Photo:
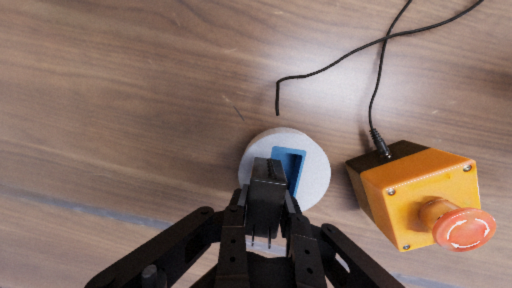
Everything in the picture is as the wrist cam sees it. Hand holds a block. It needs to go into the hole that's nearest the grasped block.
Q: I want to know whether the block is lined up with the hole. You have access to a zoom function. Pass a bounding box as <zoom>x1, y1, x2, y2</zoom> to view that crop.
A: <zoom>210, 130, 320, 240</zoom>
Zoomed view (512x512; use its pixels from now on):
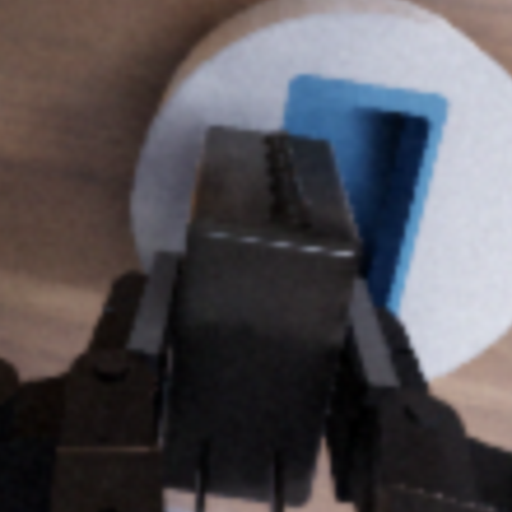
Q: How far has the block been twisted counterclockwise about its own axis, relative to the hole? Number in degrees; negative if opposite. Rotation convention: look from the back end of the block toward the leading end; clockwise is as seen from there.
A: +1
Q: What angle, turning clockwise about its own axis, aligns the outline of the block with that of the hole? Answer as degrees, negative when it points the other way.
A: +1
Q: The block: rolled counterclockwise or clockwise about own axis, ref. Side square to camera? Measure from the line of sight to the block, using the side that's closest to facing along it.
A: Clockwise
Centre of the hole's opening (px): [342, 221]
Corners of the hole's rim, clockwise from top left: [300, 97], [433, 117], [380, 334], [260, 315]
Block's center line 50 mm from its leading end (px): [252, 397]
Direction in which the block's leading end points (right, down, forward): [0.05, -0.29, 0.96]
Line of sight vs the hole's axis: 29°
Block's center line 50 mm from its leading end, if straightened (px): [249, 394]
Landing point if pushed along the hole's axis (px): [252, 230]
